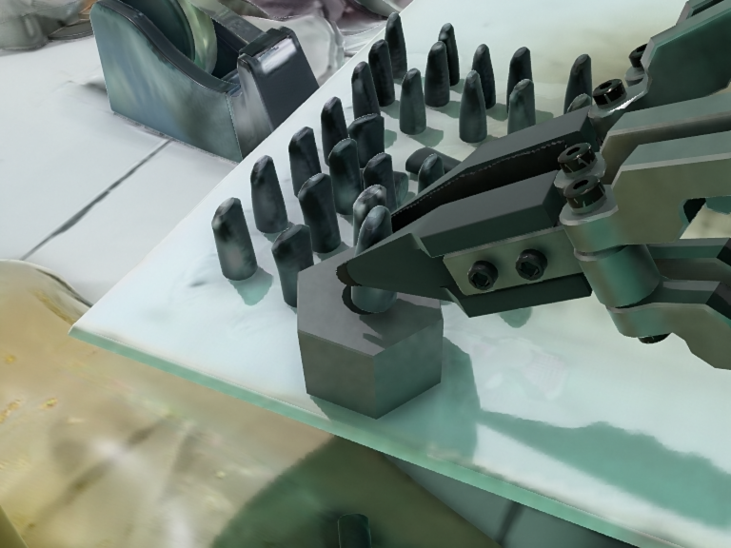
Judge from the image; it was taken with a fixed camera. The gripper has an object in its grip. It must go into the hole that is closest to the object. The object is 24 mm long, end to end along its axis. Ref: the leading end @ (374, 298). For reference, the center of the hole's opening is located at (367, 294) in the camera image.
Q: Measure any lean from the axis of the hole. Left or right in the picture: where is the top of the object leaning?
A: Right

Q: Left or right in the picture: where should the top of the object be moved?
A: Left

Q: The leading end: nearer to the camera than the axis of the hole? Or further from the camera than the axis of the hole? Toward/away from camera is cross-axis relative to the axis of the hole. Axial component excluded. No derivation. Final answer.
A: nearer

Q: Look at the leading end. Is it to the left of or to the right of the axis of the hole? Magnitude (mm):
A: right, 2 mm

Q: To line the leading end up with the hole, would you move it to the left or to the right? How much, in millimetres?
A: left, 2 mm

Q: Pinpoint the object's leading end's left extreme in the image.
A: (351, 298)

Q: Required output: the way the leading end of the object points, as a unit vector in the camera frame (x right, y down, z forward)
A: [-0.01, 0.75, 0.66]

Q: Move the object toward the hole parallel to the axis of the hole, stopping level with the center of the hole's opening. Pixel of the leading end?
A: (374, 305)

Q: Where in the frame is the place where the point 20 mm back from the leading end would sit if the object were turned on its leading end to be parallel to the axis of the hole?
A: (371, 235)

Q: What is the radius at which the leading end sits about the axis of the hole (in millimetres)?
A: 4 mm
